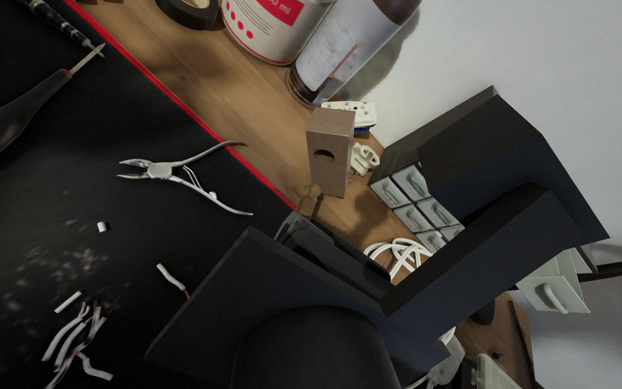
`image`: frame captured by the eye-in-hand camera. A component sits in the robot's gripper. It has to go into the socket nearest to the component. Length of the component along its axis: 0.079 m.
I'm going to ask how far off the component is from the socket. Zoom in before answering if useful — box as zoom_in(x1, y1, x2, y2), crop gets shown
zoom_in(250, 130, 360, 240)
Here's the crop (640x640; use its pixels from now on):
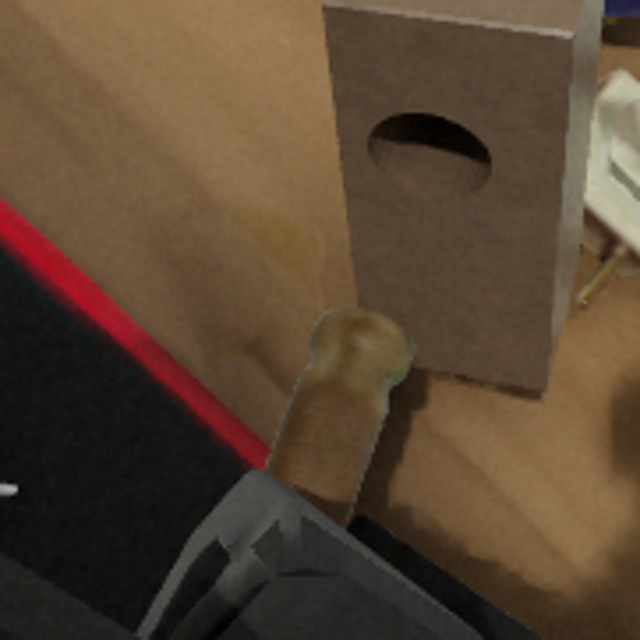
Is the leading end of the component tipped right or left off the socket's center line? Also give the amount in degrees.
0 degrees
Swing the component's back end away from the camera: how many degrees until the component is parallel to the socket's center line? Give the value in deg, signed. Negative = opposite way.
+1
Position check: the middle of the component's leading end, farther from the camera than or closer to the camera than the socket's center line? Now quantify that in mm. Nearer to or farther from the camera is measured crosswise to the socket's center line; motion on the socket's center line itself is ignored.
2.6 mm farther
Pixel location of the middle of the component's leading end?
(367,332)
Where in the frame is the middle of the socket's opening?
(429,157)
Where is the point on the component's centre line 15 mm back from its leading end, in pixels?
(339,414)
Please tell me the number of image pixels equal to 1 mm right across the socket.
6.2
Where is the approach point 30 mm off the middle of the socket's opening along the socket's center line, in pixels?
(379,302)
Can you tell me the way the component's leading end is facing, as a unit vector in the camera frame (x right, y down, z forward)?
[0.27, -0.80, 0.54]
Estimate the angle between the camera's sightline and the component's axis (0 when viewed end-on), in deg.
55
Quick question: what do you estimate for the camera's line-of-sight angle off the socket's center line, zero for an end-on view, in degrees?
48
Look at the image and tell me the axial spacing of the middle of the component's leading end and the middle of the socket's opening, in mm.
34.0
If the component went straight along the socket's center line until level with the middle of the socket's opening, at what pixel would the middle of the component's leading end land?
(424,167)
